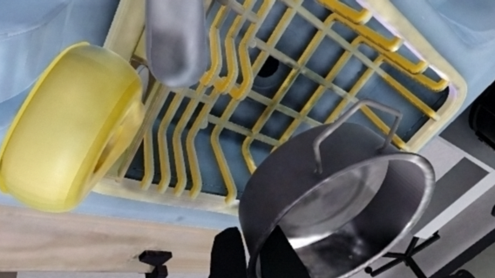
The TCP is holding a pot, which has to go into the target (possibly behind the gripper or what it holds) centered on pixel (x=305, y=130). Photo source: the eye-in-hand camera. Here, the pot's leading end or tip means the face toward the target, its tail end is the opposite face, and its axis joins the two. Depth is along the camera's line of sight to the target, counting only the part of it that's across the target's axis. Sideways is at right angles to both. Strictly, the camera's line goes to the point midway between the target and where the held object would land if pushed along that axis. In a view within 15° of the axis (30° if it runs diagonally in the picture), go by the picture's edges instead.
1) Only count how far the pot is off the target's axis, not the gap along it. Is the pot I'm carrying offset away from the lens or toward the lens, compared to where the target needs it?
It's offset away from the lens.

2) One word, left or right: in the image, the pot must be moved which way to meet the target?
right

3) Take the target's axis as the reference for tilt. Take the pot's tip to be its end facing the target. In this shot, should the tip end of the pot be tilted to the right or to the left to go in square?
It should be tilted to the right.

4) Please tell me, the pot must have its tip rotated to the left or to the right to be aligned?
To the right.
